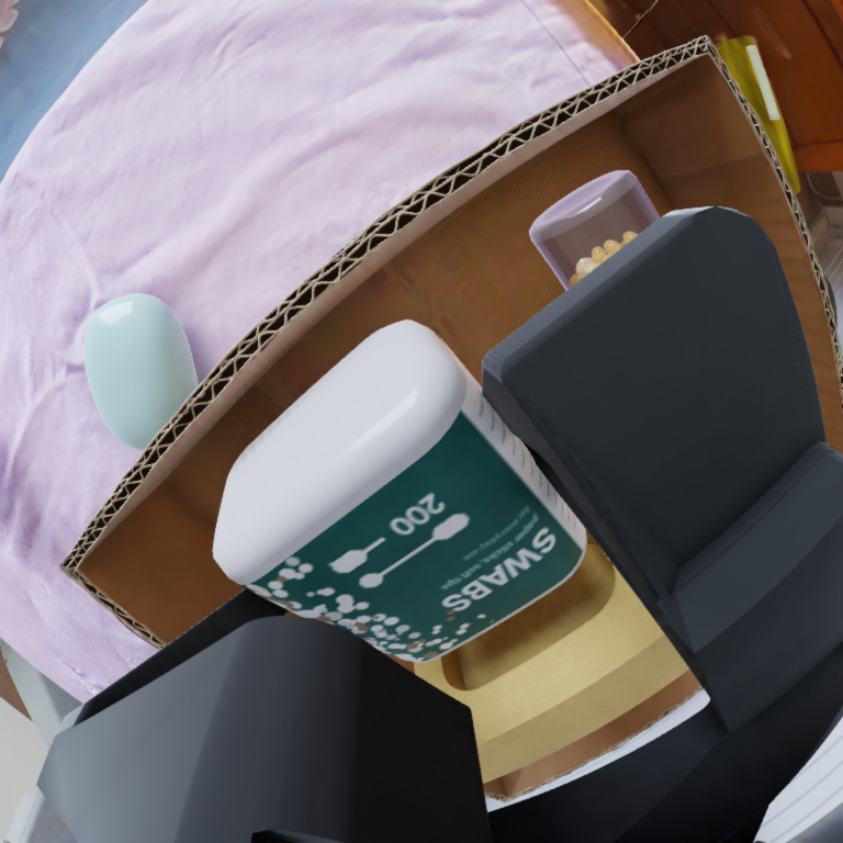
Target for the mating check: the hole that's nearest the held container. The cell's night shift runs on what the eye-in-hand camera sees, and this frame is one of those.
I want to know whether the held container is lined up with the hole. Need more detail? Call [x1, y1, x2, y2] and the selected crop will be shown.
[210, 360, 680, 830]
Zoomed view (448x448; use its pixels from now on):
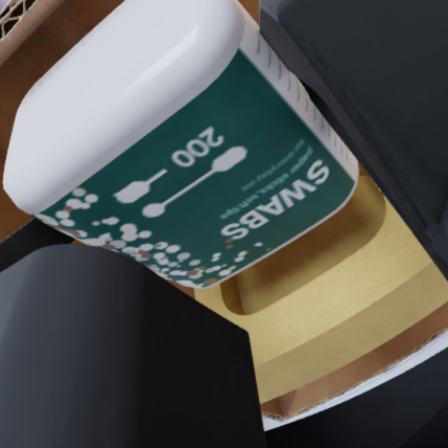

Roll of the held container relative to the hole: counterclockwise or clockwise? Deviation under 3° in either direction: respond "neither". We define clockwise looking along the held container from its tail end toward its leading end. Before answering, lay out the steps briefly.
Across its leading end, its midline runs from (170, 246) to (340, 133)
Matched to the hole, that would run from (170, 248) to (338, 131)
So it's rolled about 2° clockwise
Final answer: neither

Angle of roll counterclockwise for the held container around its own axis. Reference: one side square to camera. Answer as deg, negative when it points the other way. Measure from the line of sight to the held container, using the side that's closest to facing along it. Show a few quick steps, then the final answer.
Across its leading end, its midline runs from (170, 246) to (340, 133)
Square to the camera, that would run from (185, 278) to (312, 110)
So it's rolled about 25° clockwise
Final answer: -25

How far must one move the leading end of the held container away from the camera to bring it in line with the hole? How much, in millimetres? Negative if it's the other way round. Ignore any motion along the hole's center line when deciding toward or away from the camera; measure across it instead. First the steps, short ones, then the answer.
Leading end at (251, 196), hole at (293, 234)
Gap along the axis ≈ 27.5 mm
Pushed straight in, it lands at (299, 238)
Its miss has a component of 7.0 px towards the camera
Scale that way ≈ 2.11 px/mm
Offset = 7.0 / 2.11 = 3.3 mm
Final answer: +3.3

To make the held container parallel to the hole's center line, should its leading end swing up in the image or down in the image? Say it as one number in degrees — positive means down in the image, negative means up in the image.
+4

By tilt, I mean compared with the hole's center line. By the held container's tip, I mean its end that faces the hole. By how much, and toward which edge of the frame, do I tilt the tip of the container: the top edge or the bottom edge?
4° toward the bottom edge

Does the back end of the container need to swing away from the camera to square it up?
Yes

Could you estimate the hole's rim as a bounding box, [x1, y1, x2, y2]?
[215, 157, 385, 315]

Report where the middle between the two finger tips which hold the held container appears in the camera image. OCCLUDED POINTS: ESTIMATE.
(186, 129)

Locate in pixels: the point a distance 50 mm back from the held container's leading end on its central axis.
(129, 102)

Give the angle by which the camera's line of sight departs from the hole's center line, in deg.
44°

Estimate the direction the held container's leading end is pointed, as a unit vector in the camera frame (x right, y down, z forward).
[0.60, 0.61, 0.52]

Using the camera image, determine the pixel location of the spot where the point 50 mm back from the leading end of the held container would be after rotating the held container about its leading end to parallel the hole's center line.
(127, 80)

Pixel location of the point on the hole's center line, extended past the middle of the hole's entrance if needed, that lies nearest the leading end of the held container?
(245, 192)
